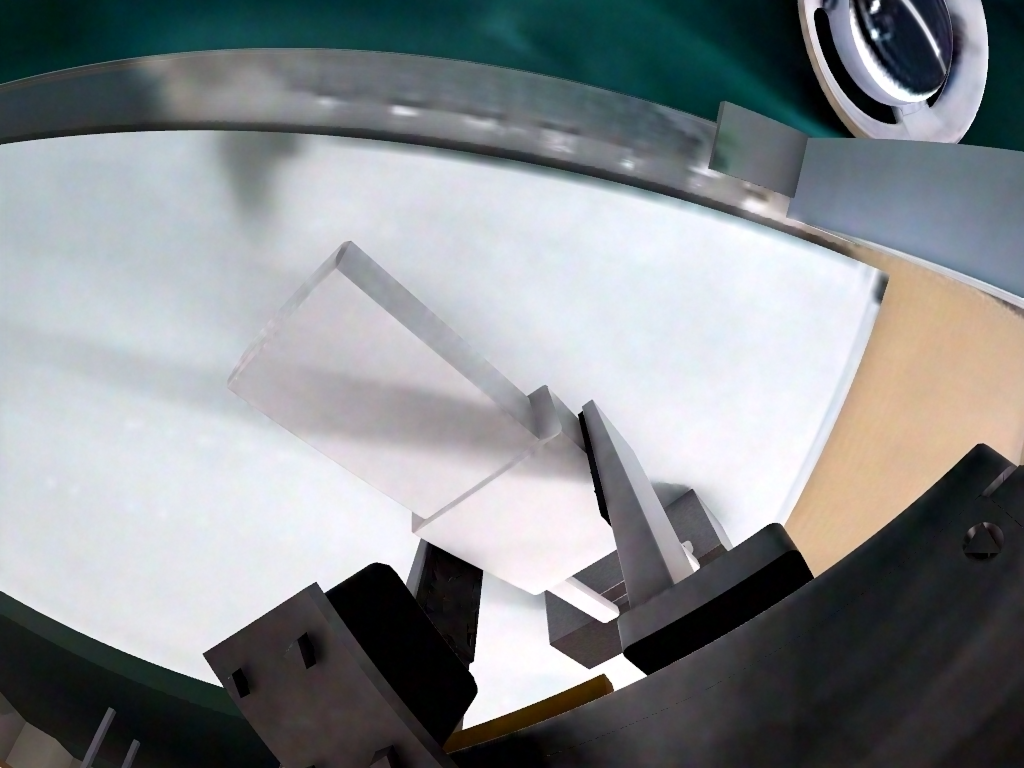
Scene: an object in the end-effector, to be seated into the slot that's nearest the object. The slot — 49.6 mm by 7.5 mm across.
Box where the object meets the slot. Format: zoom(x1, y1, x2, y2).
zoom(330, 270, 810, 750)
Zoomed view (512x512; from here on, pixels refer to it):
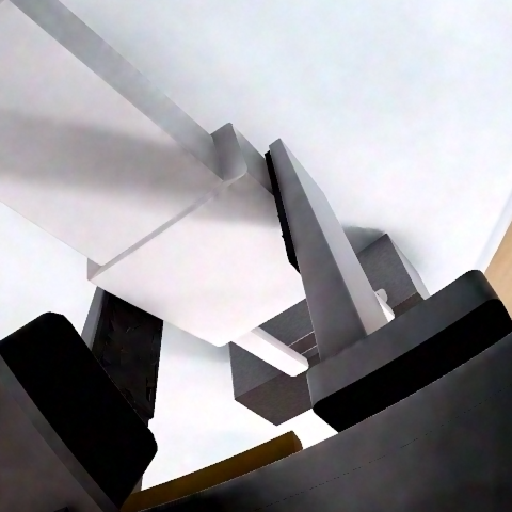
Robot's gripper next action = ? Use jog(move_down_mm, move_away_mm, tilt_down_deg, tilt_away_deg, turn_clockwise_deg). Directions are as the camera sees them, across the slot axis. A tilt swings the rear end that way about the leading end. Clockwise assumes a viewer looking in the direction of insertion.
jog(-1.1, 11.7, -4, 10, 0)
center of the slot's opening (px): [329, 329]
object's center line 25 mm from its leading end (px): [310, 322]
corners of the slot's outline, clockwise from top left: [279, 351], [377, 291], [382, 304], [281, 364]
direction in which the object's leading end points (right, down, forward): [0.63, 0.59, 0.50]
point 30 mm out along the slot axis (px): [288, 292]
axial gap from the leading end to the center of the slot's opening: 1.4 mm
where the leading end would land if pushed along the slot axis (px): [342, 345]
